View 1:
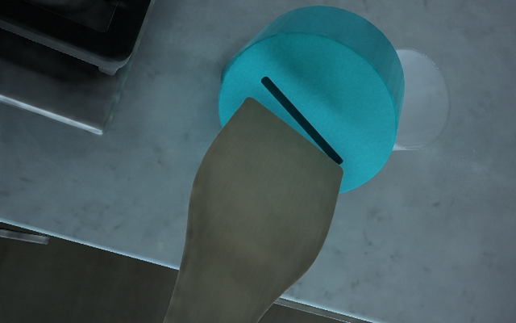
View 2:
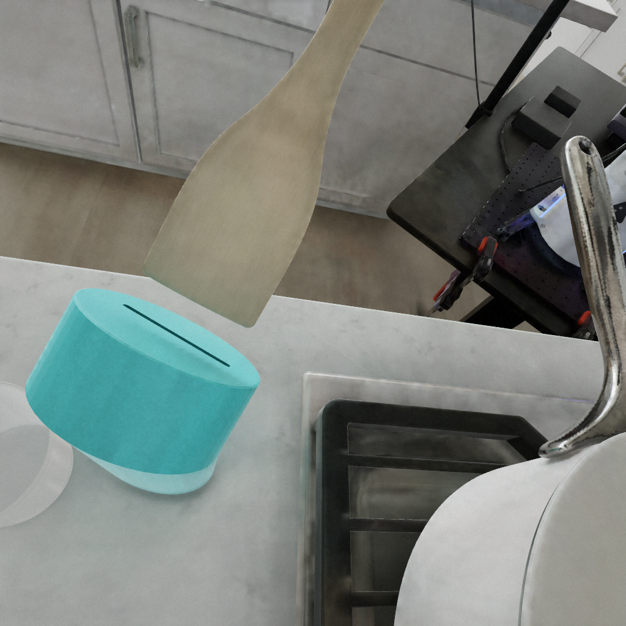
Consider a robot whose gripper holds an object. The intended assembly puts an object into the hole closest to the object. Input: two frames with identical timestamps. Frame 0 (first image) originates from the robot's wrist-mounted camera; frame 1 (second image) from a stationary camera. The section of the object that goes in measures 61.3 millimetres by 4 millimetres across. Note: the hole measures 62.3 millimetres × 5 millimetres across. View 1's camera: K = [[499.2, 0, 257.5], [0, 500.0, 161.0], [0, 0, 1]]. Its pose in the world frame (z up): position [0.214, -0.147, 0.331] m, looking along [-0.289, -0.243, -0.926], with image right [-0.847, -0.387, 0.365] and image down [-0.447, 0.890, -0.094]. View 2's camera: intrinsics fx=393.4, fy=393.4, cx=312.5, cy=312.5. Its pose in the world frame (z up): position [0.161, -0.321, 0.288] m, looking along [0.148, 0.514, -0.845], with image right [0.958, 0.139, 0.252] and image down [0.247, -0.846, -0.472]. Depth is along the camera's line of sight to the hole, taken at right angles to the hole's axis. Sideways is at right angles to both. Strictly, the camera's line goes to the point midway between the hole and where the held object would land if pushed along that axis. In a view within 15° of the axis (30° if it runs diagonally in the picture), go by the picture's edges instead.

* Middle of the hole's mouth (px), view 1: (302, 121)
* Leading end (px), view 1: (296, 133)
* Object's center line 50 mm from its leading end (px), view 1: (267, 193)
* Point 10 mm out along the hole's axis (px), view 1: (298, 130)
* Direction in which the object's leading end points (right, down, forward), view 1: [0.30, -0.54, 0.79]
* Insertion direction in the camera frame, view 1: [0.31, -0.53, 0.79]
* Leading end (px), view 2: (196, 303)
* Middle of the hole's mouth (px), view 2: (176, 335)
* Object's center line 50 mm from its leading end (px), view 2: (245, 212)
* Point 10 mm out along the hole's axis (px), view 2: (186, 318)
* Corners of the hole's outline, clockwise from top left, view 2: (121, 304), (126, 304), (231, 365), (228, 367)
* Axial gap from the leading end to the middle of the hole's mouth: 19.8 mm
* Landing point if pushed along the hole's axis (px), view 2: (176, 338)
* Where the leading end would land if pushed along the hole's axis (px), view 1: (306, 114)
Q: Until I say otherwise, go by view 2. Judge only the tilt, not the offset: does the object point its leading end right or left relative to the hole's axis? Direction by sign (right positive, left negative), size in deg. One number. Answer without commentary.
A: 1.0
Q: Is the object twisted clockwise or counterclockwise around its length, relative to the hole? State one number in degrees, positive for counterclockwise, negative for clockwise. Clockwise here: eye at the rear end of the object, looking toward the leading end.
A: 10.2
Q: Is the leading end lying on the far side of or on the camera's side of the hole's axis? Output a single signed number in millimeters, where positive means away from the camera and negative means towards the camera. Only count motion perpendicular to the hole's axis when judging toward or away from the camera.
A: -4.8
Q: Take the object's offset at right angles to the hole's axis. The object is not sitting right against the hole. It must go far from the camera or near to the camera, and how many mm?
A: Far from the camera, by 4.8 mm.
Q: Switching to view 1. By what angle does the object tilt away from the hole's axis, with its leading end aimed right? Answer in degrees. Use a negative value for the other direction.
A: -0.9
